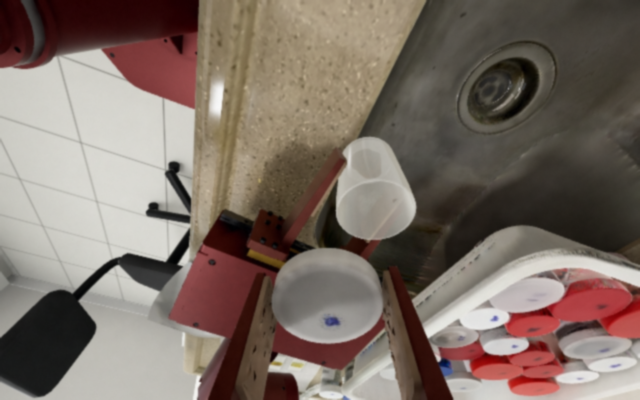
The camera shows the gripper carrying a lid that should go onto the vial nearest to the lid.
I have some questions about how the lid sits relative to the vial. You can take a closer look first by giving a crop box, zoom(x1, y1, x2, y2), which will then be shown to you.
zoom(220, 70, 520, 370)
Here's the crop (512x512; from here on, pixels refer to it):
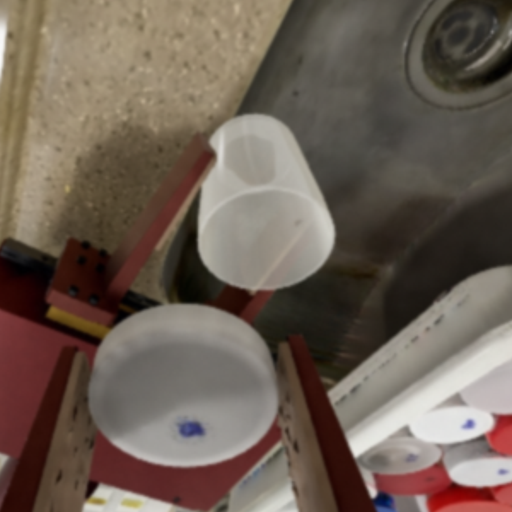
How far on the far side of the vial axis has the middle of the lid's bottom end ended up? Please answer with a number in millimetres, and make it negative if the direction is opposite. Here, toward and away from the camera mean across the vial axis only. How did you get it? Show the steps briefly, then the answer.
Leading end at (183, 375), vial at (265, 244)
Gap along the axis ≈ 37.7 mm
Pushed straight on, it lands at (189, 267)
Its miss has a component of 20.9 px farther from the camera
Scale that way ≈ 2.43 px/mm
Offset = 20.9 / 2.43 = 8.6 mm
=> 8.6
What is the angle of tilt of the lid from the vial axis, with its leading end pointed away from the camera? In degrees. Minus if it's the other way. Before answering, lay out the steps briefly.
Leading end at (183, 375)
10 mm back along its center line: (183, 409)
If it were straight, that would be at (180, 415)
The difference has a component of 4.9 px closer to the camera
At about 2.33 px/mm, that's 4.9 / 2.33 = 2.1 mm
Its rear end leans asin(2.1 / 10) = 12° that way, so its leading end points farther from the camera
=> 12
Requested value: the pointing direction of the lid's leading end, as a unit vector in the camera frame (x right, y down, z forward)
[0.02, -0.43, 0.90]
